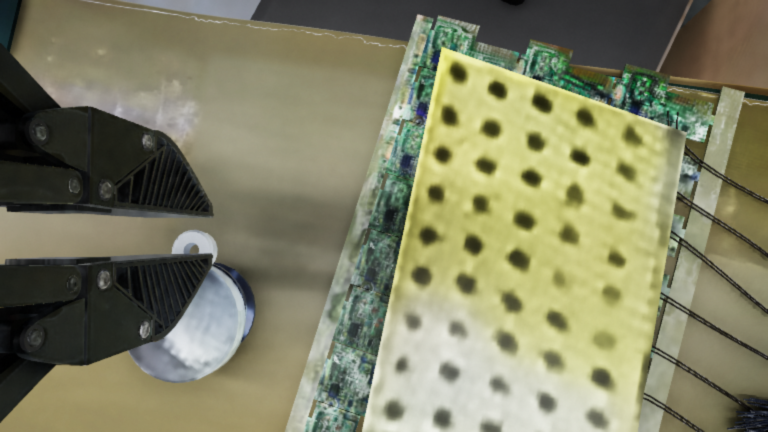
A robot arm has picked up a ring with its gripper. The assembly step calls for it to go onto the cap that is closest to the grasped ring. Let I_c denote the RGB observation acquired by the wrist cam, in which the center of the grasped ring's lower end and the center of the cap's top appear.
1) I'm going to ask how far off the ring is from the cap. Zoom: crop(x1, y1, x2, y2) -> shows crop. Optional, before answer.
crop(0, 42, 390, 432)
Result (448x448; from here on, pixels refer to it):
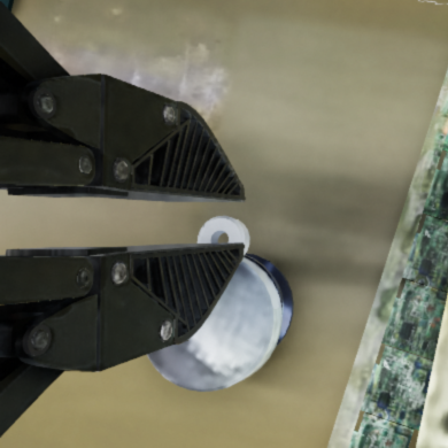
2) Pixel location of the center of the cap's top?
[204, 321]
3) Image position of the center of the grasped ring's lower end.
[226, 241]
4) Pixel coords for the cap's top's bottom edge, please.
[205, 392]
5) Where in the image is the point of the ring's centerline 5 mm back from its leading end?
[219, 239]
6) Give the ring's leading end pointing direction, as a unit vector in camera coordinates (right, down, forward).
[0.08, 0.17, 0.98]
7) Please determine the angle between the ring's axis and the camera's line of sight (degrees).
25°
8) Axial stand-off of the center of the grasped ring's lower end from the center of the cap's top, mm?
4.7 mm
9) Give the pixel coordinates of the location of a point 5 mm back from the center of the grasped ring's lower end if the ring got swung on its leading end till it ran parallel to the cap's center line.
[219, 240]
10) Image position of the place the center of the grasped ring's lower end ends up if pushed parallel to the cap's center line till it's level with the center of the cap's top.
[232, 241]
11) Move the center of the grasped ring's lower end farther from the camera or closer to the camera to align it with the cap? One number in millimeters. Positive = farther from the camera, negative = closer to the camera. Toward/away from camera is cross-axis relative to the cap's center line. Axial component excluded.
9.8
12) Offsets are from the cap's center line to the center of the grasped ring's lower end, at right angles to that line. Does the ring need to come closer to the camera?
No.
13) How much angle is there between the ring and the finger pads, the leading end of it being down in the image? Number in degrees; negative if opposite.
7
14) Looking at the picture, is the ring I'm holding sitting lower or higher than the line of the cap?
higher
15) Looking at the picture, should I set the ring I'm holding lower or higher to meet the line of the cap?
lower
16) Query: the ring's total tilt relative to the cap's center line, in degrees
3°
